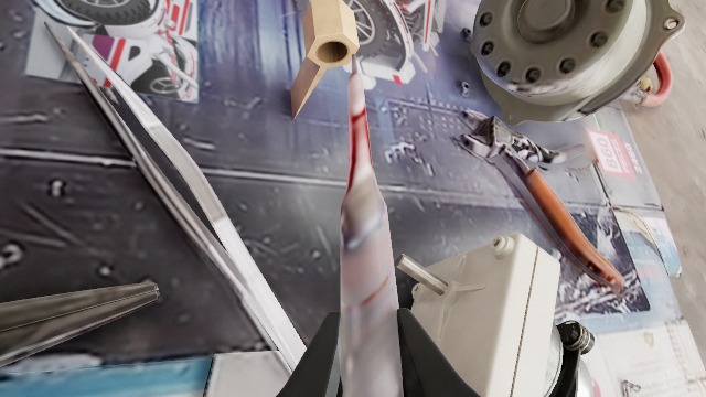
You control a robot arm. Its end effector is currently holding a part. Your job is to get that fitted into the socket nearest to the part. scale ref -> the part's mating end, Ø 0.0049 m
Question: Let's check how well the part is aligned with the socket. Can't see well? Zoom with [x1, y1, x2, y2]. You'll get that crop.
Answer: [300, 10, 420, 130]
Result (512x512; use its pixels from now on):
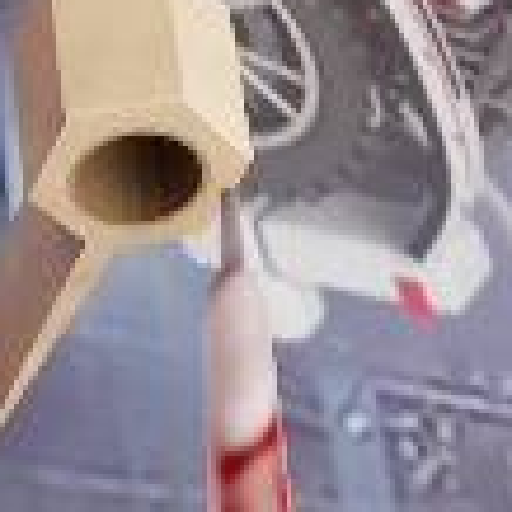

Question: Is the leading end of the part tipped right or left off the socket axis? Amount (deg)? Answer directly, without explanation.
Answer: 4° right

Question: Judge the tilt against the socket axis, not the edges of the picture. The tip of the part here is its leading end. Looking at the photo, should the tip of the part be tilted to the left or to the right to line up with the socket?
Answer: To the left.

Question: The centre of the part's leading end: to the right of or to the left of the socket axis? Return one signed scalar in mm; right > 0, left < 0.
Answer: 7.1

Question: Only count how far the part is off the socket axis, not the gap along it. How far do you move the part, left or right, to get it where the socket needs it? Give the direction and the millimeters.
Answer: 7.1 mm left

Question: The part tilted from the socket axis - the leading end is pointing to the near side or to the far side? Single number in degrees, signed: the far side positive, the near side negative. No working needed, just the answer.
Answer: 4

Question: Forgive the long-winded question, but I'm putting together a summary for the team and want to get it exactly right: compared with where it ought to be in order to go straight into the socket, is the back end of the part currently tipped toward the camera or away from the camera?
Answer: Toward
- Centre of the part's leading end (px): [228, 191]
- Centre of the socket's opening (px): [138, 179]
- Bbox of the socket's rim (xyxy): [74, 133, 202, 222]
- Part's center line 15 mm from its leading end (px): [238, 337]
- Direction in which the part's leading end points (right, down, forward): [-0.05, -0.90, 0.43]
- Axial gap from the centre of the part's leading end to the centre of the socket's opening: 2.2 mm
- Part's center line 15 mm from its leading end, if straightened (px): [252, 345]
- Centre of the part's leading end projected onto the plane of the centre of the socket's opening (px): [225, 170]
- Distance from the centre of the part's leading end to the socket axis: 7.1 mm
